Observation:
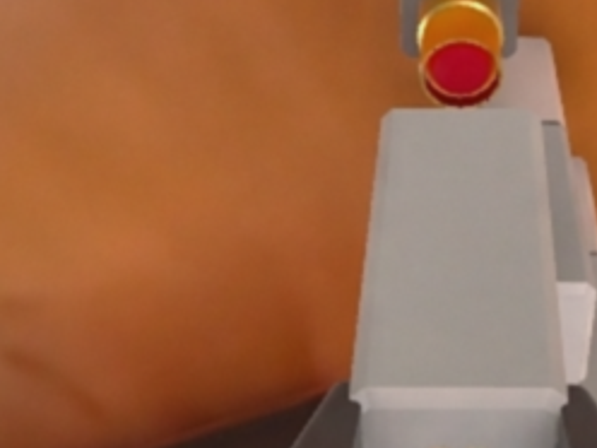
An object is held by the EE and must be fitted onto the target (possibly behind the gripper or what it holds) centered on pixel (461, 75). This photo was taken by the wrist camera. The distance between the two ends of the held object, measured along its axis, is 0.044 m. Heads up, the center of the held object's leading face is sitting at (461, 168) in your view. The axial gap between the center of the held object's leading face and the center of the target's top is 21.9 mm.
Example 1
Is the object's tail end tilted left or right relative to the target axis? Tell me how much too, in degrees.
Left, 1 degree

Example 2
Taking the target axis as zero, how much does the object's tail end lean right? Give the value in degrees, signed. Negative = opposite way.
-1

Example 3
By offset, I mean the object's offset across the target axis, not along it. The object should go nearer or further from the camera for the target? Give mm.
Nearer, 1.9 mm.

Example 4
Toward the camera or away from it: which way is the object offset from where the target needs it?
Away

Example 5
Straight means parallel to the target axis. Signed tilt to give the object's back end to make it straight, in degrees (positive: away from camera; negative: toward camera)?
-6°

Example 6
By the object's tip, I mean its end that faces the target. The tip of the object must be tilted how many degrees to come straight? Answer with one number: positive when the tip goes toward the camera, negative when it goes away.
-6°

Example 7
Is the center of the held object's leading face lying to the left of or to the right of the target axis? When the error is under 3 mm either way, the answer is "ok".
ok
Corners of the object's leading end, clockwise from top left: (381, 108), (541, 108), (535, 224), (387, 224)
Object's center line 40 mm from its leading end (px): (458, 431)
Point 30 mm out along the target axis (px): (463, 194)
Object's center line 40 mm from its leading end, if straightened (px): (465, 404)
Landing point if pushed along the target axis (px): (460, 85)
